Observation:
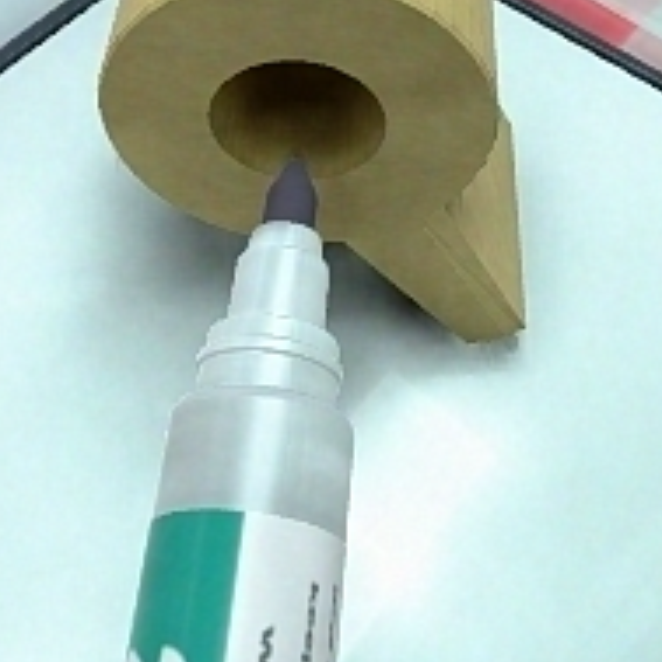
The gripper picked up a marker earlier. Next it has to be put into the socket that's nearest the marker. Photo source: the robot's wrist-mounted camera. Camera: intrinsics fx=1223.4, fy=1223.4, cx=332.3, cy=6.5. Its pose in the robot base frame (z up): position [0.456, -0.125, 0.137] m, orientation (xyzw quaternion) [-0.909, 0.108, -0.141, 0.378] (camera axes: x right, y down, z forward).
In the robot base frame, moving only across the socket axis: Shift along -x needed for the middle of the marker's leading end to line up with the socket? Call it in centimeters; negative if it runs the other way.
0.0
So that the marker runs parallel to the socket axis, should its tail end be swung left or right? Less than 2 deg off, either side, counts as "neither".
neither
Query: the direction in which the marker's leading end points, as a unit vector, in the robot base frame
[0.36, 0.92, 0.17]
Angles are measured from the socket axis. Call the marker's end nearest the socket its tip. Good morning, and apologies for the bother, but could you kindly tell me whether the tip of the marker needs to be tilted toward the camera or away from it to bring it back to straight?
Away
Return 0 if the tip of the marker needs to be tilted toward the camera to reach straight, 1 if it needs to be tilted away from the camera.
1
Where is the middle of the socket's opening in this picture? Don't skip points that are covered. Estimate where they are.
(297, 123)
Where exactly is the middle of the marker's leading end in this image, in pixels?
(297, 160)
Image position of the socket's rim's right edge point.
(386, 132)
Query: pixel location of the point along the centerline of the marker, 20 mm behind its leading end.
(272, 351)
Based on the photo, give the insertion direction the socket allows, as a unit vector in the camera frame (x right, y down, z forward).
[0.05, -0.68, 0.73]
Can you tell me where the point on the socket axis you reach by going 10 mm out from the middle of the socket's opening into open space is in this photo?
(289, 200)
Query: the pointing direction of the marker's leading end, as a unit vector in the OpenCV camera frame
[0.09, -0.79, 0.61]
